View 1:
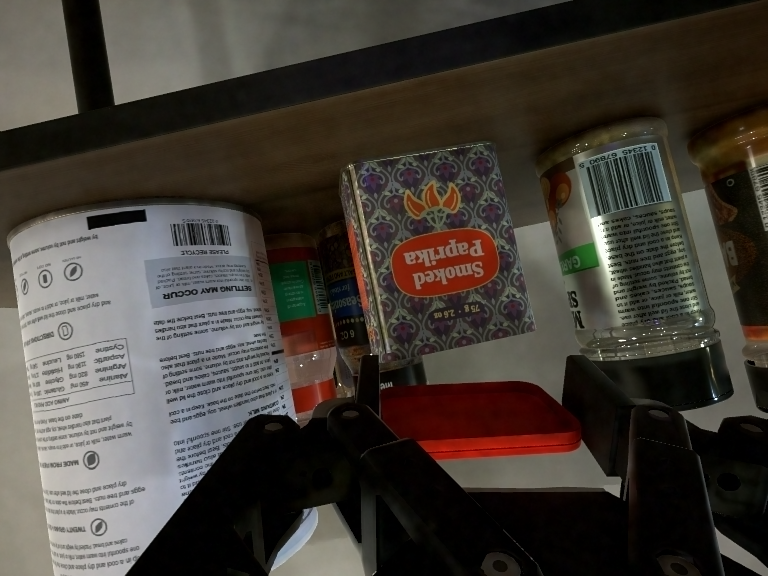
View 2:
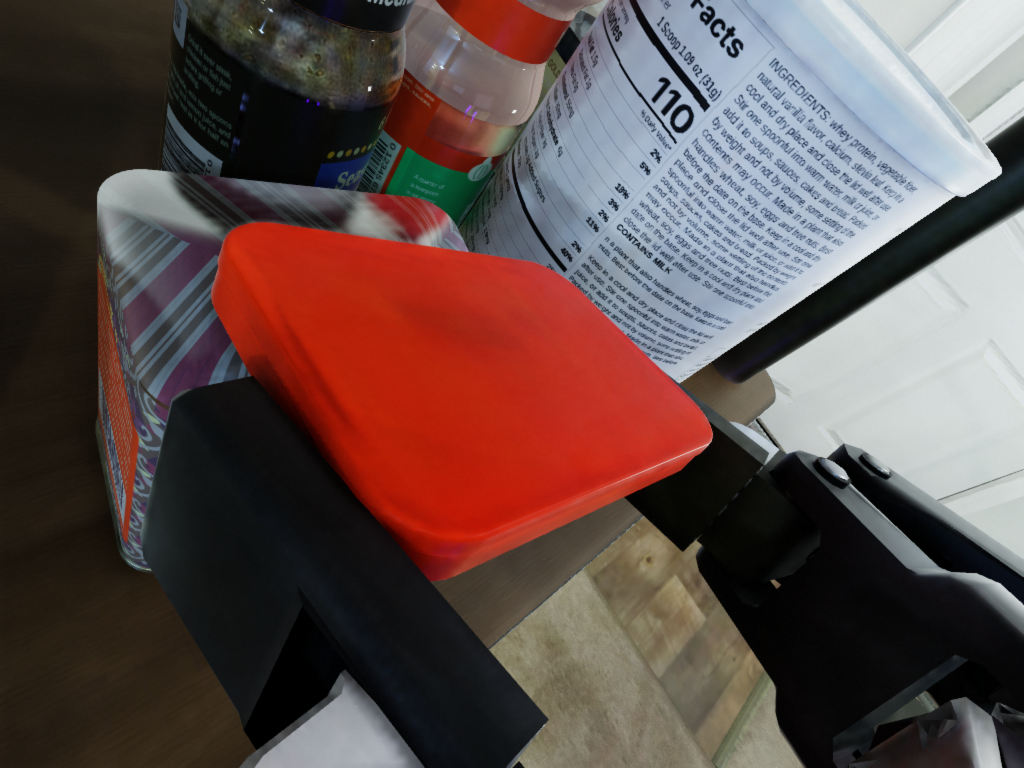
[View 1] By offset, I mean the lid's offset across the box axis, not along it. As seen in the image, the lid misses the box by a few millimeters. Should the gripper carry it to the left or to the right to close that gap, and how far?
To the left, 3.0 mm

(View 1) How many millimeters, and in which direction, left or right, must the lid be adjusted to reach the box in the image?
3.0 mm, left

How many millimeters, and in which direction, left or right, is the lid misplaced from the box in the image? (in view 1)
3.0 mm, right

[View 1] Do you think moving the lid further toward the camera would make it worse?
Yes

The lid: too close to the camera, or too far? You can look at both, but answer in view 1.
Too close

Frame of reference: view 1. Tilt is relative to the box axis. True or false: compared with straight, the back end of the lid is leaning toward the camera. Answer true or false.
false

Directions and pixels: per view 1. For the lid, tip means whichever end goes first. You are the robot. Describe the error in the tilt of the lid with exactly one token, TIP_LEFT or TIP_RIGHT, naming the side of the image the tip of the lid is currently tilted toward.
TIP_RIGHT

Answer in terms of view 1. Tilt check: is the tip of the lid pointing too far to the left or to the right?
right
